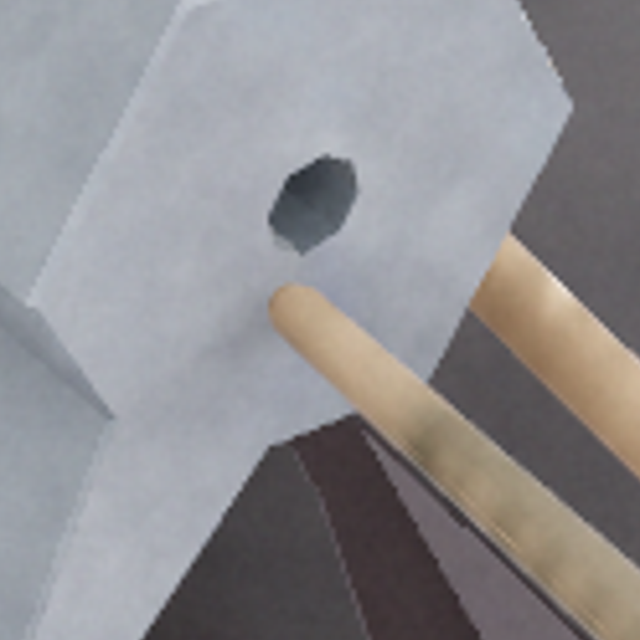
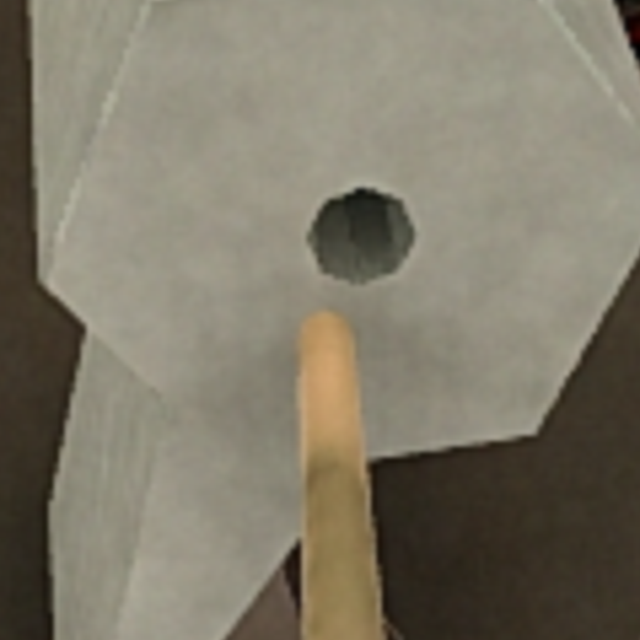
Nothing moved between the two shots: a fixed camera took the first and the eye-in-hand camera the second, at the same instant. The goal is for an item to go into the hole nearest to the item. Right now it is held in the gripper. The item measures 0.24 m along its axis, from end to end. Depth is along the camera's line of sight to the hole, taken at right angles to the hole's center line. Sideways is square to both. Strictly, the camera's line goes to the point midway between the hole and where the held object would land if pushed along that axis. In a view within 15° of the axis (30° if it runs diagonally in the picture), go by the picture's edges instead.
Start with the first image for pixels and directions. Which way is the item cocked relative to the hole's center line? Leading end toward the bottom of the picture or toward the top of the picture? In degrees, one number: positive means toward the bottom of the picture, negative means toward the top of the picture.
-2
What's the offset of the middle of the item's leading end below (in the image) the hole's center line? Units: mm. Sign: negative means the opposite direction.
+5
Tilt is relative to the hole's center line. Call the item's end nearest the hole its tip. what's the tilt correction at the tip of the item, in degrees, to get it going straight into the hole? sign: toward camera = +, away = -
+3°
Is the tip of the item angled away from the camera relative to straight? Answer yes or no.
yes
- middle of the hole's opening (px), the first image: [313, 204]
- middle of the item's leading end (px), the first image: [283, 299]
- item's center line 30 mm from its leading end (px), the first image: [600, 588]
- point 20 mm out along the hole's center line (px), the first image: [540, 384]
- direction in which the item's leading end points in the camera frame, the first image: [-0.58, -0.50, 0.64]
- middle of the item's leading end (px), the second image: [324, 324]
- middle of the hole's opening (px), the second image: [361, 237]
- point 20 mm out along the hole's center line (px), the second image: [403, 451]
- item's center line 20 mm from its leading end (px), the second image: [338, 544]
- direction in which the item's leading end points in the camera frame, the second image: [-0.07, -0.75, 0.66]
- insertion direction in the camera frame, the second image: [-0.13, -0.75, 0.65]
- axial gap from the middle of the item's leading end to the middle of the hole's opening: 1 mm
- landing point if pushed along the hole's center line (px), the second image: [322, 310]
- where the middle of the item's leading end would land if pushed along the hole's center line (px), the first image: [267, 287]
